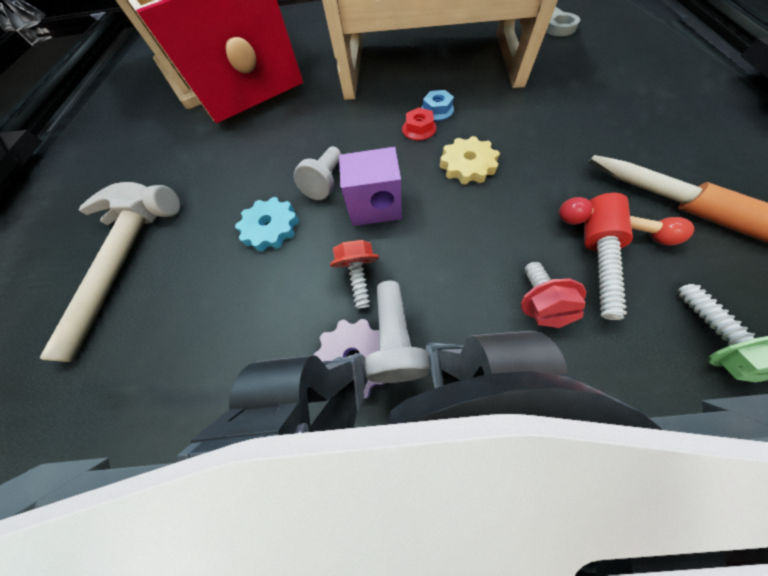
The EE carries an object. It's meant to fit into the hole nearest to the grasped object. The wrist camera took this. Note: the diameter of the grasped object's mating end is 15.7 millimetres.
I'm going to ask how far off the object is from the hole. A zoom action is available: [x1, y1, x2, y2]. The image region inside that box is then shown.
[220, 90, 520, 390]
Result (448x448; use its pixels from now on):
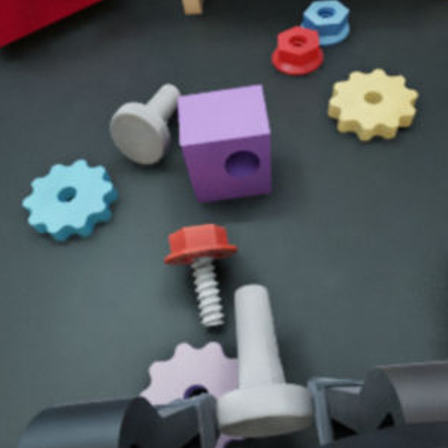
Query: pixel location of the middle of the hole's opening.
(242, 164)
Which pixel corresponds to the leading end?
(251, 293)
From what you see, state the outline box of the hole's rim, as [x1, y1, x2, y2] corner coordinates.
[224, 150, 259, 177]
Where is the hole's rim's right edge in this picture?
(259, 162)
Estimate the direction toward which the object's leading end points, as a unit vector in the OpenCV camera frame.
[-0.09, -0.85, 0.52]
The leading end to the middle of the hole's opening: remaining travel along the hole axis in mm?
76.1 mm
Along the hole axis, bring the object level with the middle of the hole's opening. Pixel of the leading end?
(234, 159)
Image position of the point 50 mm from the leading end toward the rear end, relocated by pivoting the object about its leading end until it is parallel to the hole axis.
(266, 415)
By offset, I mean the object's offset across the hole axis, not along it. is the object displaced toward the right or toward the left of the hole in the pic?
toward the left
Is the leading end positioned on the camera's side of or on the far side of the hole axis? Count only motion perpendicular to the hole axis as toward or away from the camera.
camera's side
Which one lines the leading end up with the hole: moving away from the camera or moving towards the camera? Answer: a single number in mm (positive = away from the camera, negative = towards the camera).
4.3
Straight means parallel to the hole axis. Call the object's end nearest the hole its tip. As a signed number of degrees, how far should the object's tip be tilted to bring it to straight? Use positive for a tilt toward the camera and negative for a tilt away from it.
+7°
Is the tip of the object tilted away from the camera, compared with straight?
Yes
